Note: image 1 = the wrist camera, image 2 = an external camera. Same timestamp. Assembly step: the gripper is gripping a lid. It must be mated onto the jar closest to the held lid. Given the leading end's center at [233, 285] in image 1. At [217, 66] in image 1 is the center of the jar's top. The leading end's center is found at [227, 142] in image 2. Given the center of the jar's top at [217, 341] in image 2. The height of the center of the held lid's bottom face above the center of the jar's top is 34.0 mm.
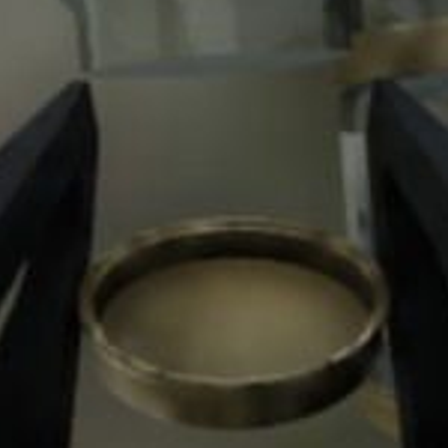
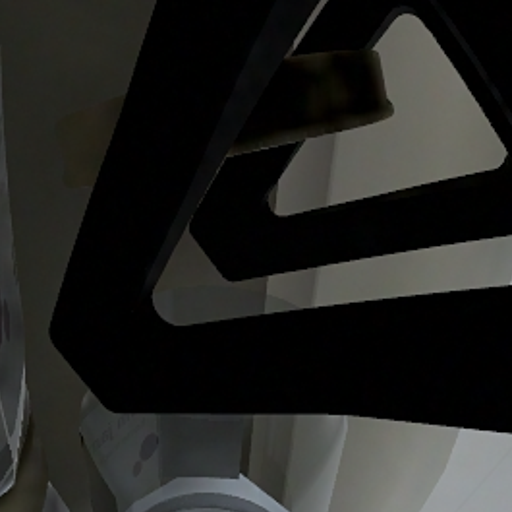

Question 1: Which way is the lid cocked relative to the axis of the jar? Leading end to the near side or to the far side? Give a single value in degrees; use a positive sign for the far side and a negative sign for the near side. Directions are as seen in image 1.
-19
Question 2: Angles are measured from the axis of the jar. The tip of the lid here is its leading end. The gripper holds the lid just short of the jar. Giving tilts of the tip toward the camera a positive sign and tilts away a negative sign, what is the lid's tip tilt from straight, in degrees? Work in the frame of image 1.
+19°
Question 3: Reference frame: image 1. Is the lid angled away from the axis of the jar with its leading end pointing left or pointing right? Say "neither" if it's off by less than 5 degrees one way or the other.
neither
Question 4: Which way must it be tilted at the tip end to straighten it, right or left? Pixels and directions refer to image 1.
left
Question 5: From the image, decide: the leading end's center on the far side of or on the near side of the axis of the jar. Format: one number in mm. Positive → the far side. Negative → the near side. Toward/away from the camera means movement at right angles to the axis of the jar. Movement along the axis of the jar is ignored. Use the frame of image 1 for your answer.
0
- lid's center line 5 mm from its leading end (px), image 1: [234, 311]
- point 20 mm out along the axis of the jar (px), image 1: [227, 197]
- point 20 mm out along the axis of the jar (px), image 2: [224, 231]
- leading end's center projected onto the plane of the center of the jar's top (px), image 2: [215, 340]
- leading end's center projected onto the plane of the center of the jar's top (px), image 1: [216, 66]
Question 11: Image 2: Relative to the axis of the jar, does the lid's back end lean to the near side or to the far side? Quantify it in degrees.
10 degrees to the far side
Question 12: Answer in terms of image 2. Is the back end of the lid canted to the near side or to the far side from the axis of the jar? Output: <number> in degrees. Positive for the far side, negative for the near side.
10
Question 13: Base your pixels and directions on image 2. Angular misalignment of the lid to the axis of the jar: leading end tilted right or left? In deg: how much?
16 degrees right
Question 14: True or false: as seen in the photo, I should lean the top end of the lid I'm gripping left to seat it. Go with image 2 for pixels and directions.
False
